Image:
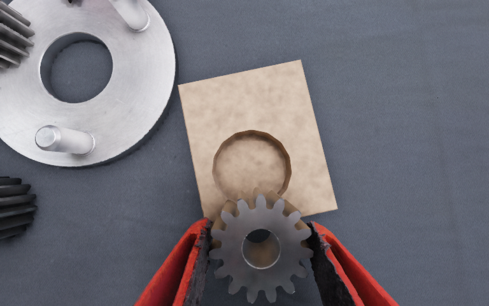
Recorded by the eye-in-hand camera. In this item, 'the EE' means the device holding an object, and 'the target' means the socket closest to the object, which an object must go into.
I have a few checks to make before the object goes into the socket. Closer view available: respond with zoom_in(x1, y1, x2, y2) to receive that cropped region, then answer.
zoom_in(100, 16, 390, 306)
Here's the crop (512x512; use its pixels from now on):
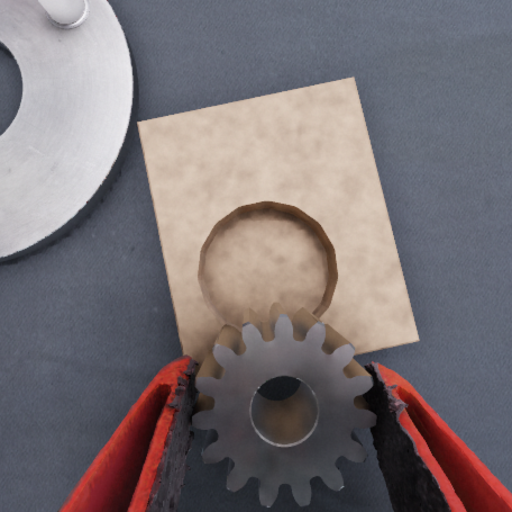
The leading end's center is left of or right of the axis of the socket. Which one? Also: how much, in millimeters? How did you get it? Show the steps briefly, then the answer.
Leading end at (276, 374), socket at (267, 270)
Gap along the axis ≈ 2.8 mm
Pushed straight in, it lands at (275, 371)
Its miss has a component of 7.7 px right
Scale that way ≈ 3.25 px/mm
Offset = 7.7 / 3.25 = 2.4 mm
Answer: 2.4 mm right
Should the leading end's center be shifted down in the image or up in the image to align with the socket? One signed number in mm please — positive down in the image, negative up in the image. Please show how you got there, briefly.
Leading end at (276, 374), socket at (267, 270)
Gap along the axis ≈ 2.8 mm
Pushed straight in, it lands at (275, 371)
Its miss has a component of 101.1 px down in the image
Scale that way ≈ 3.3 px/mm
Offset = 101.1 / 3.3 = 30.6 mm
Answer: -30.6
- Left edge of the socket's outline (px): (197, 270)
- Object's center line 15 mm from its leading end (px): (280, 393)
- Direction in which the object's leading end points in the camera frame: [-0.01, 0.06, 1.00]
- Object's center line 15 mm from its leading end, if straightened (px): (280, 392)
